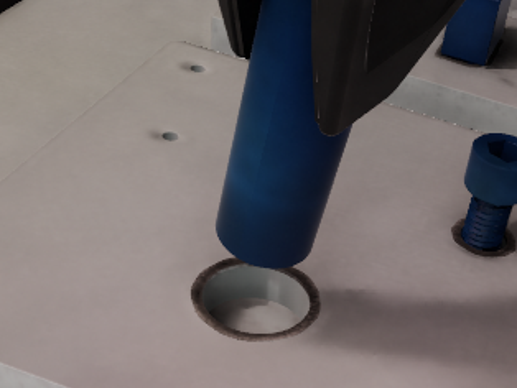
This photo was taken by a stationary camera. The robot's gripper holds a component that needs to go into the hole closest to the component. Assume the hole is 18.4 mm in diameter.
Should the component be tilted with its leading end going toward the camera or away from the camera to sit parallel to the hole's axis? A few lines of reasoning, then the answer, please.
If it were straight, the component would be seen about 53° from end-on
It's seen about 47° from end-on
Its back end leans 53 - 47 = 6° toward the camera, so its leading end points away from the camera
=> toward
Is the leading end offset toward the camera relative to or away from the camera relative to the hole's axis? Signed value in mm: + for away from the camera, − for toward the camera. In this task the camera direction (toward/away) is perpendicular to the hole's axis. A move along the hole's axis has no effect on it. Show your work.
Leading end at (264, 234), hole at (256, 297)
Gap along the axis ≈ 15.9 mm
Pushed straight in, it lands at (257, 309)
Its miss has a component of 12.0 px toward the camera
Scale that way ≈ 3.82 px/mm
Offset = 12.0 / 3.82 = 3.1 mm
=> -3.1
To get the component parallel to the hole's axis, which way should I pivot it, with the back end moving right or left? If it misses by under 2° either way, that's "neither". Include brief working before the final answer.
Leading end at (264, 234)
30 mm back along its center line: (306, 76)
If it were straight, that would be at (280, 56)
The difference has a component of 27.5 px right
At about 7.44 px/mm, that's 27.5 / 7.44 = 3.7 mm
Its back end leans asin(3.7 / 30) = 7° that way, so its leading end points left
=> left
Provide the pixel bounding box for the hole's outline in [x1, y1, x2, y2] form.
[202, 263, 310, 334]
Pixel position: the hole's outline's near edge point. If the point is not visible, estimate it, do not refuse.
(253, 334)
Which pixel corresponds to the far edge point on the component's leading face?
(268, 201)
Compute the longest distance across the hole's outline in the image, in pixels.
109 px
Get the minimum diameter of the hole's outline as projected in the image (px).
69 px
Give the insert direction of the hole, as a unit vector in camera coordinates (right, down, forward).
[-0.15, 0.69, 0.71]
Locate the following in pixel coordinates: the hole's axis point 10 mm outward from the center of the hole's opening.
(260, 251)
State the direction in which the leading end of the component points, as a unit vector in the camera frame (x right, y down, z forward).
[-0.27, 0.58, 0.77]
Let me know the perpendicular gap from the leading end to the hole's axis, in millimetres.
3.1 mm
